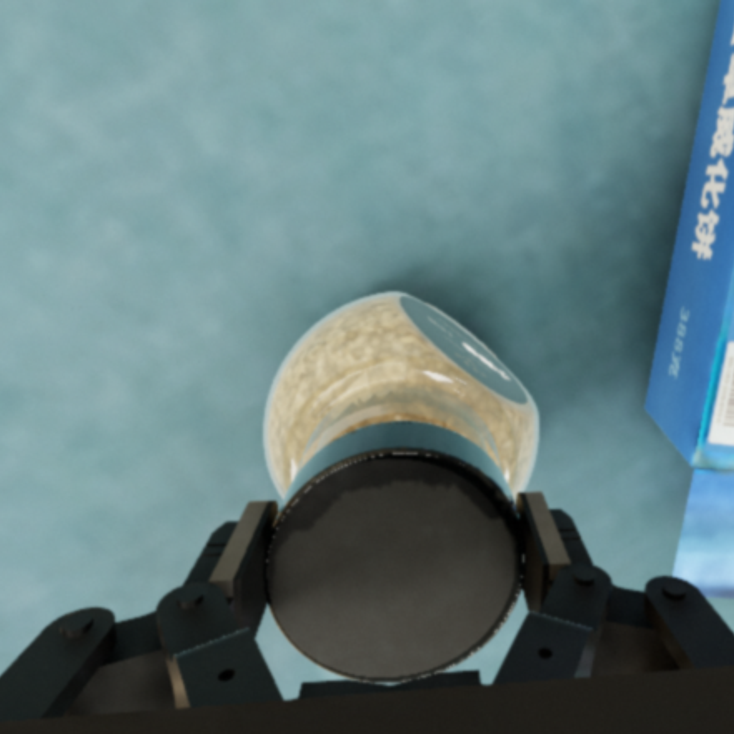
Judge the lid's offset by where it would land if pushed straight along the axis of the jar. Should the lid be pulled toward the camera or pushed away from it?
pulled
